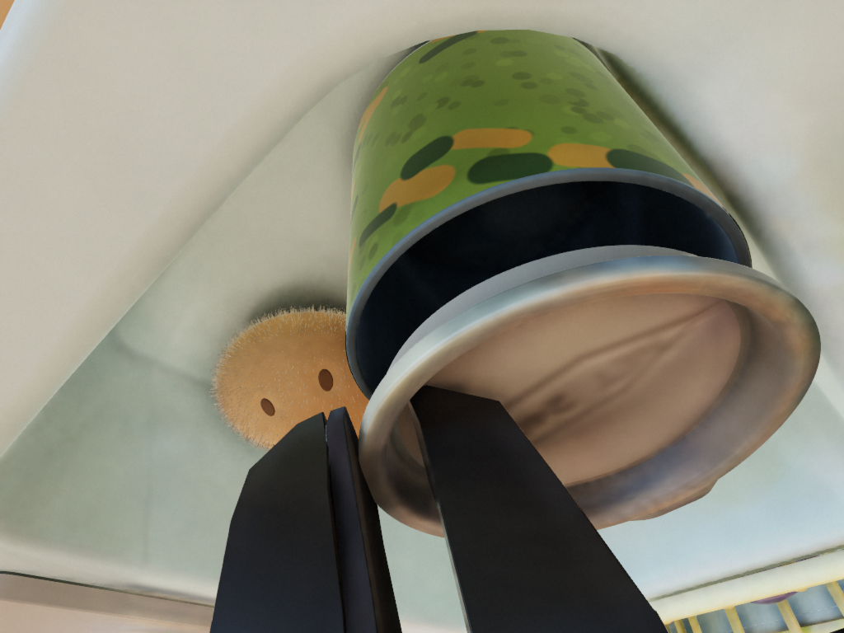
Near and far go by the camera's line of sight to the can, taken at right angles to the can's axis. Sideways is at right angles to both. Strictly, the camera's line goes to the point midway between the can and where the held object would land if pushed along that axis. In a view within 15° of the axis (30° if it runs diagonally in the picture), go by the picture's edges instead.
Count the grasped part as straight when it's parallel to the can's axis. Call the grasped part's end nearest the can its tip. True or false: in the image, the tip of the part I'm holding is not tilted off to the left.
False
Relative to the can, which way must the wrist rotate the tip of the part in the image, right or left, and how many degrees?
Right, 4 degrees
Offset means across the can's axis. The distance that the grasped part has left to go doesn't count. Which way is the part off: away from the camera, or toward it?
away
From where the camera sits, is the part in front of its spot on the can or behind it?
behind
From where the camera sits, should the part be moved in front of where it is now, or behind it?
in front
